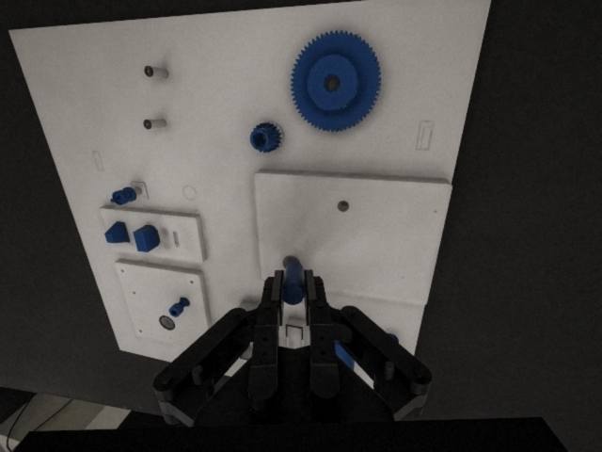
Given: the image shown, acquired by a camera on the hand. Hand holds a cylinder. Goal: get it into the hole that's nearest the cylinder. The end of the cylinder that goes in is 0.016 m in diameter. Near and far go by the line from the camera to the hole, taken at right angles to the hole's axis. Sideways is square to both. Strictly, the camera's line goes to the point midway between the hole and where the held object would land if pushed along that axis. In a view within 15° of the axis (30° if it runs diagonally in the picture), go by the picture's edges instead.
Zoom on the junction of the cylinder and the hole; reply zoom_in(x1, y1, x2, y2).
zoom_in(240, 230, 340, 330)
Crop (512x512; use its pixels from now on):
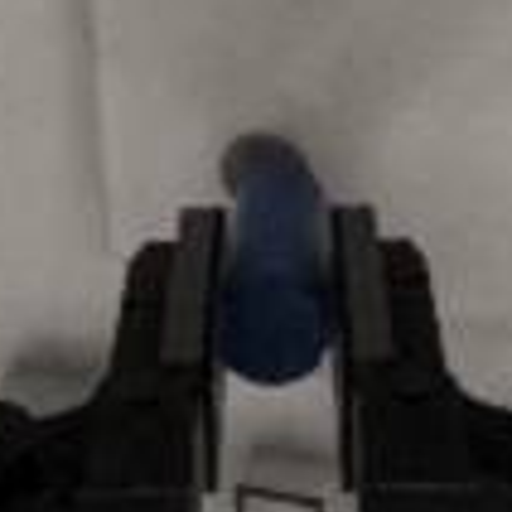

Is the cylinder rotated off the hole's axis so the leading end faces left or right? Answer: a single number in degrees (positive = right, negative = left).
-8

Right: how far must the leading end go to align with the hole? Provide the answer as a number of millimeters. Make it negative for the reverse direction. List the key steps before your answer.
Leading end at (281, 208), hole at (264, 175)
Gap along the axis ≈ 9.4 mm
Pushed straight in, it lands at (295, 180)
Its miss has a component of 29.4 px right
Scale that way ≈ 5.66 px/mm
Offset = 29.4 / 5.66 = 5.2 mm
So: -5.2

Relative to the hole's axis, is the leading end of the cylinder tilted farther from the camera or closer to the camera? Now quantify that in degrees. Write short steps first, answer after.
Leading end at (281, 208)
30 mm back along its center line: (277, 276)
If it were straight, that would be at (228, 312)
The difference has a component of 47.2 px closer to the camera
At about 5.25 px/mm, that's 47.2 / 5.25 = 9.0 mm
Its rear end leans asin(9.0 / 30) = 17° that way, so its leading end points farther from the camera
So: 17° farther

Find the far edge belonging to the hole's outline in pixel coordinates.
(246, 209)

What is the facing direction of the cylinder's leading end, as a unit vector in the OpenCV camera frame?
[0.00, -0.19, 0.98]

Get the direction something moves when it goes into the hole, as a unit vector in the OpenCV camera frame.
[0.25, -0.39, 0.89]
